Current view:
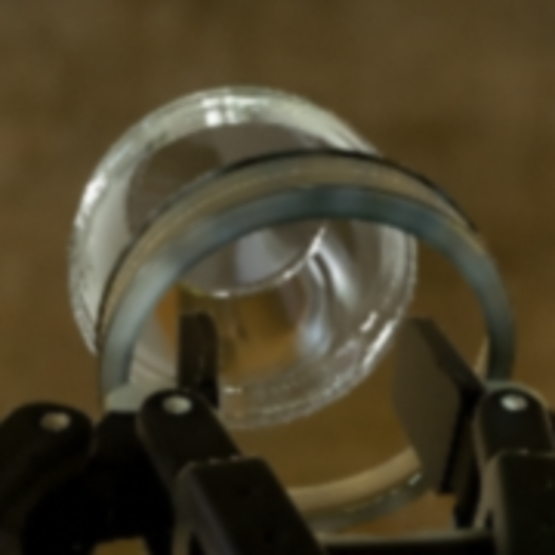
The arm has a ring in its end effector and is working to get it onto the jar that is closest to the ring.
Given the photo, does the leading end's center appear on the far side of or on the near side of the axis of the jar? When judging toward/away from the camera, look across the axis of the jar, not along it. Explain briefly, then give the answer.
Leading end at [302, 342], jar at [247, 282]
Gap along the axis ≈ 21.4 mm
Pushed straight on, it lands at [288, 299]
Its miss has a component of 27.6 px to the far side
Scale that way ≈ 3.81 px/mm
Offset = 27.6 / 3.81 = 7.2 mm
Answer: Far side
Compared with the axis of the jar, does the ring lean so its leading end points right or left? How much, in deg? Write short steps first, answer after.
Leading end at [302, 342]
10 mm back along its center line: [309, 368]
If it were straight, that would be at [309, 365]
The difference has a component of 1.1 px left
At about 4.9 px/mm, that's 1.1 / 4.9 = 0.2 mm
Its tail end leans asin(0.2 / 10) = 1° that way, so its leading end points right
Answer: Right, 1 degree
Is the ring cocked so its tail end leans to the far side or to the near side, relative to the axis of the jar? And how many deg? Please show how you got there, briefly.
If it were straight, the ring would be seen about 30° from end-on
It's seen about 34° from end-on
Its tail end leans 34 - 30 = 4° to the far side, so its leading end points to the near side
Answer: Far side, 4 degrees
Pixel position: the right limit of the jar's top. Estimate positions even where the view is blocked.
[415, 233]
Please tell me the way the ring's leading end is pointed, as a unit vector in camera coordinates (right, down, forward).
[0.04, -0.42, 0.91]
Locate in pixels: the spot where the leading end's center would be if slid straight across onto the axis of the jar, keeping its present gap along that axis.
[257, 323]
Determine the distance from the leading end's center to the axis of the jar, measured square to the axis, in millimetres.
10.9 mm
